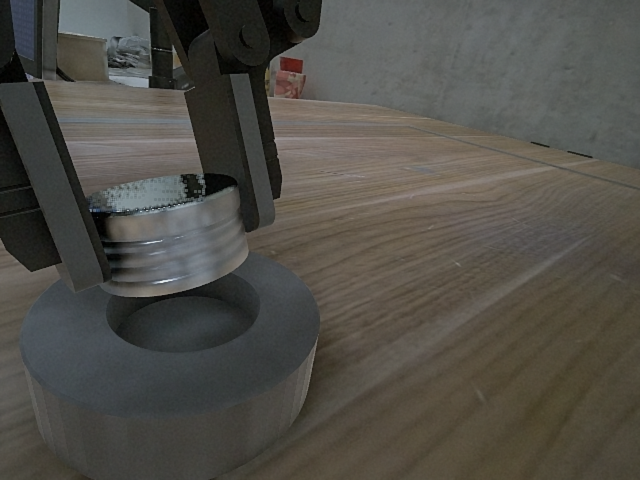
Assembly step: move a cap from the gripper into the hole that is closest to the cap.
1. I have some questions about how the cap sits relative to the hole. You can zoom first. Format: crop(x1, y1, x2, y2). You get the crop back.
crop(0, 120, 340, 460)
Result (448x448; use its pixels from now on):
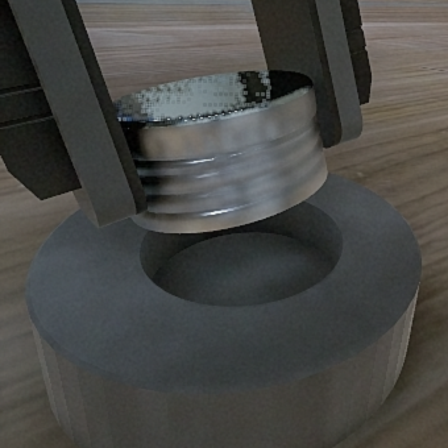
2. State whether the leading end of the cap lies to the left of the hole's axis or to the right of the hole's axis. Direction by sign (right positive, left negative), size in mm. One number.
-2.5
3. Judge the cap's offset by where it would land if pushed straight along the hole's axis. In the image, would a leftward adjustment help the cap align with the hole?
No
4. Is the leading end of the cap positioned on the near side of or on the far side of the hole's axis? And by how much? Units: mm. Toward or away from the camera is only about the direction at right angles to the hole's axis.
2.6 mm to the far side
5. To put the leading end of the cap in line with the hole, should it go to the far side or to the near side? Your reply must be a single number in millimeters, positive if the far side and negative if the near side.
-2.6
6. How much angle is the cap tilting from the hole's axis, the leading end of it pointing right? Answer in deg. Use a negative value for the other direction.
11.7
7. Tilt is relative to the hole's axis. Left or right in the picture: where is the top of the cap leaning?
Left
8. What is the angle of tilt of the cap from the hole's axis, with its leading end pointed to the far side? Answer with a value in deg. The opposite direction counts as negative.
-8.0
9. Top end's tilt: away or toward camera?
away
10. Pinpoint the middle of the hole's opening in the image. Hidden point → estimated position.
(247, 239)
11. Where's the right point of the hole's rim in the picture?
(341, 234)
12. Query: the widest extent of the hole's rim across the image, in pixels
204
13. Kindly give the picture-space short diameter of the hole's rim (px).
114
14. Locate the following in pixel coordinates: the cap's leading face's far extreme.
(237, 156)
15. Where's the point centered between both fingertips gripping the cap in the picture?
(222, 137)
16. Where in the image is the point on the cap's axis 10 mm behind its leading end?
(222, 136)
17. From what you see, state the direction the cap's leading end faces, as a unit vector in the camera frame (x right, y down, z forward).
[0.08, 0.93, 0.36]
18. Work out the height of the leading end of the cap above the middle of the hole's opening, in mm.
10.7
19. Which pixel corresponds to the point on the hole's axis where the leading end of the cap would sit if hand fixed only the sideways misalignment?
(248, 192)
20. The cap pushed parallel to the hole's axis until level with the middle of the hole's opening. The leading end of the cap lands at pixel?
(234, 232)
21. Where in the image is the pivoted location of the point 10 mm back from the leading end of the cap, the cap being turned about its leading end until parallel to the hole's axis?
(233, 137)
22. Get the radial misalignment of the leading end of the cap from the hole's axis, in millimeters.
3.6
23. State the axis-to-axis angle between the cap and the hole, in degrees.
14.1
